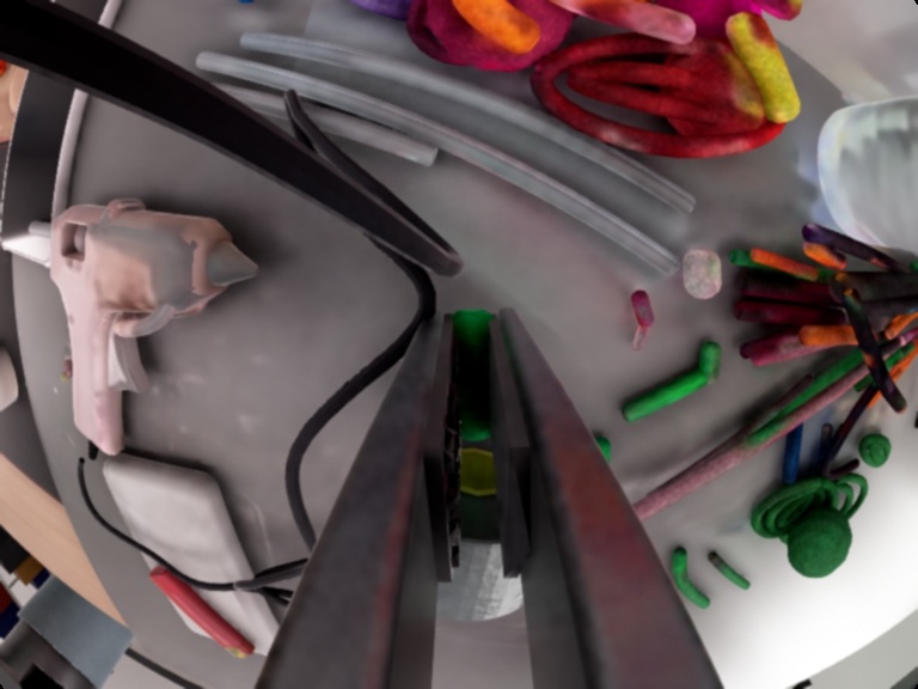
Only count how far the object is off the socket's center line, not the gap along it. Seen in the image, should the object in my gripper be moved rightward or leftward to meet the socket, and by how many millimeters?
Rightward, 1.8 mm
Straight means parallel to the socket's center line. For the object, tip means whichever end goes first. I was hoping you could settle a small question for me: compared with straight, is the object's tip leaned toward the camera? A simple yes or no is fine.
Yes
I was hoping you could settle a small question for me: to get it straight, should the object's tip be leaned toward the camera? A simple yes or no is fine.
No
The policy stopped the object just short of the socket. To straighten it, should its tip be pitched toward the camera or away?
Its tip should be pitched away from the camera.
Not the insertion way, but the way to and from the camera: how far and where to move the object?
2.5 mm farther from the camera
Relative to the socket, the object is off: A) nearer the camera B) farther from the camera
A
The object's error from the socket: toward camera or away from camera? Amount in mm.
Toward camera, 2.5 mm.
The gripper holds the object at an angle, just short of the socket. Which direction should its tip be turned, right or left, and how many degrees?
Left, 10 degrees
